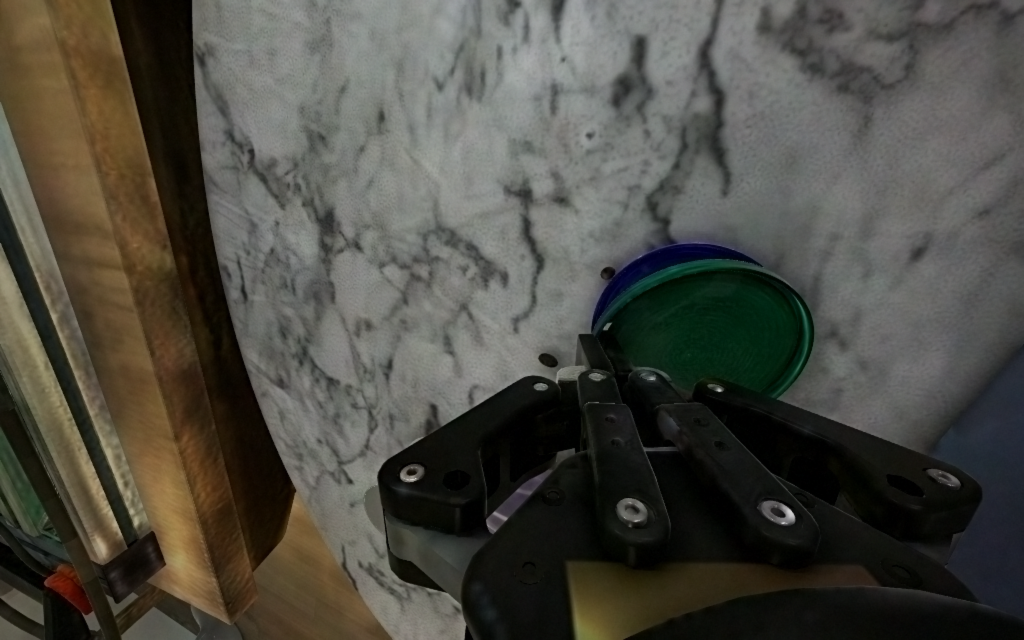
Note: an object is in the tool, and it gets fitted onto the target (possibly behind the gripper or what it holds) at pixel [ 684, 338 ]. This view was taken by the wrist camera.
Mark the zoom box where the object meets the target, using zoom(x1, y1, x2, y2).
zoom(500, 170, 830, 500)
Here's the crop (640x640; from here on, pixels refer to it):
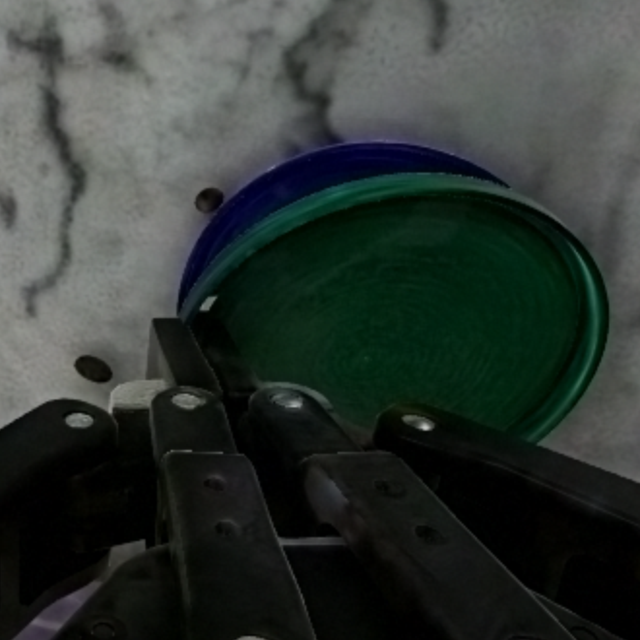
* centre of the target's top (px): [358, 325]
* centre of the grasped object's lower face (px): [366, 351]
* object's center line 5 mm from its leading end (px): [372, 366]
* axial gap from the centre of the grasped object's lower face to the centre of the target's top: 1.91 cm
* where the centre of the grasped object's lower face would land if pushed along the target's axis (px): [359, 320]
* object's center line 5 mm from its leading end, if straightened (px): [368, 361]

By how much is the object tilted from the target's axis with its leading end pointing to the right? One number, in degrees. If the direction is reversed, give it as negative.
-7

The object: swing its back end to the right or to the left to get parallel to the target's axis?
left

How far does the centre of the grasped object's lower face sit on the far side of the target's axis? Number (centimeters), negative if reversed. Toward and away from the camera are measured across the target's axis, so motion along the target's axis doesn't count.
-0.12

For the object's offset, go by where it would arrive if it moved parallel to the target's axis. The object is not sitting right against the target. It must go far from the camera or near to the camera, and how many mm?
Far from the camera, by 1.2 mm.

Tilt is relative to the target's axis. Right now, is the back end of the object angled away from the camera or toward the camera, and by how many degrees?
Away from the camera, 18 degrees

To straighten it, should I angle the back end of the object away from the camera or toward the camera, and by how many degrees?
Toward the camera, 18 degrees
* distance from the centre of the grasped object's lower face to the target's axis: 0.13 cm
